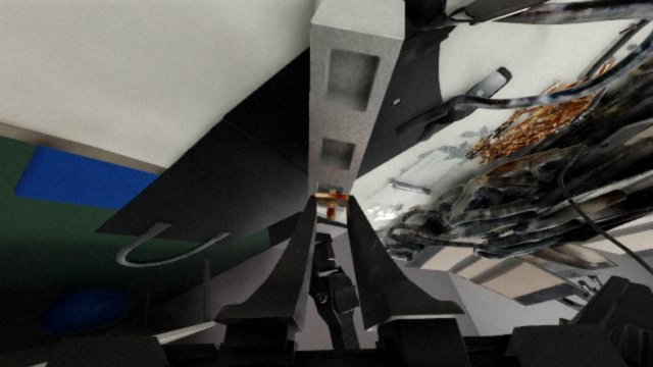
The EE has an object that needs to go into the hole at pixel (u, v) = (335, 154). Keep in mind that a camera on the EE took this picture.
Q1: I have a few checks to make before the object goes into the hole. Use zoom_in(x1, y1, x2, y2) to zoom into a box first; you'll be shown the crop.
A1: zoom_in(250, 80, 400, 230)
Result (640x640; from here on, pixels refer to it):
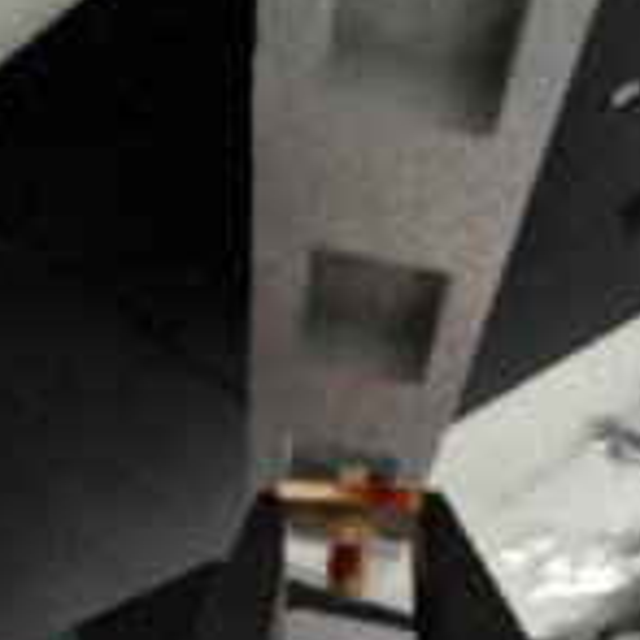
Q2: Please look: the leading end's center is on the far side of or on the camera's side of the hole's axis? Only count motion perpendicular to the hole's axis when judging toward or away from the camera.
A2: far side
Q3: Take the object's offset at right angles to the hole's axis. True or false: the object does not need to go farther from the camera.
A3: True
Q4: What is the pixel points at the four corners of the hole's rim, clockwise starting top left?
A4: [299, 241], [454, 273], [421, 386], [290, 359]
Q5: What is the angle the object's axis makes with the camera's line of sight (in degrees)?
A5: 74°
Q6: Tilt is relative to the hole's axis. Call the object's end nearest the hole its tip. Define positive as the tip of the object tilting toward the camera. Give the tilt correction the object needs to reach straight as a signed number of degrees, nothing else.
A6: -15
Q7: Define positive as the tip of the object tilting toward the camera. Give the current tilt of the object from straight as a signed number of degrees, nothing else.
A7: 15
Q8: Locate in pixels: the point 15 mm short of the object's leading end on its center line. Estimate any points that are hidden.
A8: [346, 567]
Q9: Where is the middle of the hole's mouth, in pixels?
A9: [365, 319]
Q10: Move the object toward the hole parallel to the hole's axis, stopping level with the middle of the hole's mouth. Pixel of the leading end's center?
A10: [370, 394]
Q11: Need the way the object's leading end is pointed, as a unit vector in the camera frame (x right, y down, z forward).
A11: [0.08, -0.95, 0.30]
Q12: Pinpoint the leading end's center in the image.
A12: [353, 470]
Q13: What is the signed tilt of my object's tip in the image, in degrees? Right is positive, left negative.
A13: -8°
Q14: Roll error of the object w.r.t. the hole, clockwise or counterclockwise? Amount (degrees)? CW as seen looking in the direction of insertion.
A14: counterclockwise, 6°
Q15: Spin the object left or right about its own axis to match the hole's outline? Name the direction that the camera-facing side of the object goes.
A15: right
